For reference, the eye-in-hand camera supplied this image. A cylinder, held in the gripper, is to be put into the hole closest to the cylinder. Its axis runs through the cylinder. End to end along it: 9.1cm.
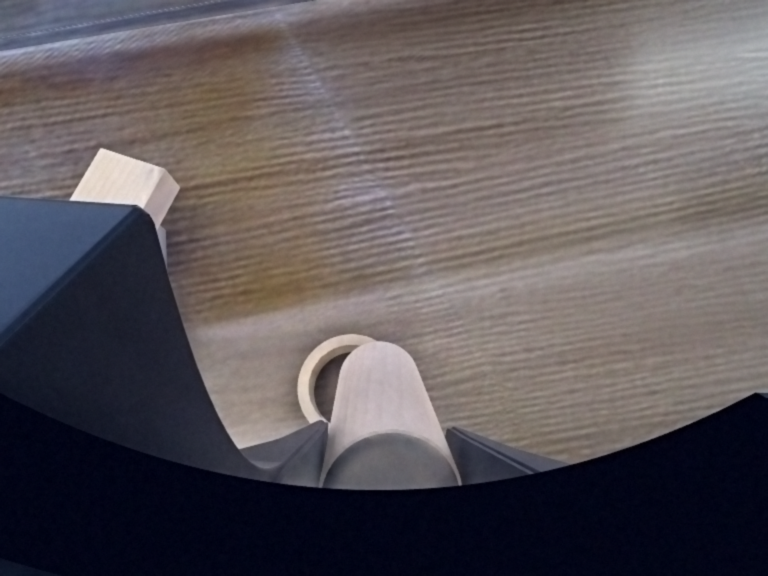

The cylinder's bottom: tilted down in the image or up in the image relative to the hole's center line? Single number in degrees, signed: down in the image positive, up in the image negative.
-23

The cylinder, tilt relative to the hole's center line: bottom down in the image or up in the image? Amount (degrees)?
up, 23°

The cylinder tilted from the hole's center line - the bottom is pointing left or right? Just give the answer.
left

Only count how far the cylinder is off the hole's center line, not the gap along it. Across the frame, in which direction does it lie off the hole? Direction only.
right

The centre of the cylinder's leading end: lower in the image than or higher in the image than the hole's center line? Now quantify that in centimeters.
higher, 0.1 cm

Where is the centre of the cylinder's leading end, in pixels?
[379, 380]

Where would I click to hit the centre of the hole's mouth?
[350, 385]

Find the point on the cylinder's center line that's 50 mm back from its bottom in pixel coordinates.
[383, 428]

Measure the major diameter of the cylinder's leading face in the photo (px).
80 px

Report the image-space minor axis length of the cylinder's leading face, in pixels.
78 px

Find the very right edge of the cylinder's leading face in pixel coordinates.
[419, 380]

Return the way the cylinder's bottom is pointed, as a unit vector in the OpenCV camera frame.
[-0.03, -0.10, 0.99]

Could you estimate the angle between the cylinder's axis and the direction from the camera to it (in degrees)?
16°

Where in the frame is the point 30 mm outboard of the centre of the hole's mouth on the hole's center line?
[343, 373]

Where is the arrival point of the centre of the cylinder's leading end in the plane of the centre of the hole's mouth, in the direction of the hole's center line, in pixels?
[379, 383]

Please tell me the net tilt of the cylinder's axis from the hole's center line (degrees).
24°

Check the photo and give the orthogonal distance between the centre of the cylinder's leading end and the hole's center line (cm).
1.2 cm
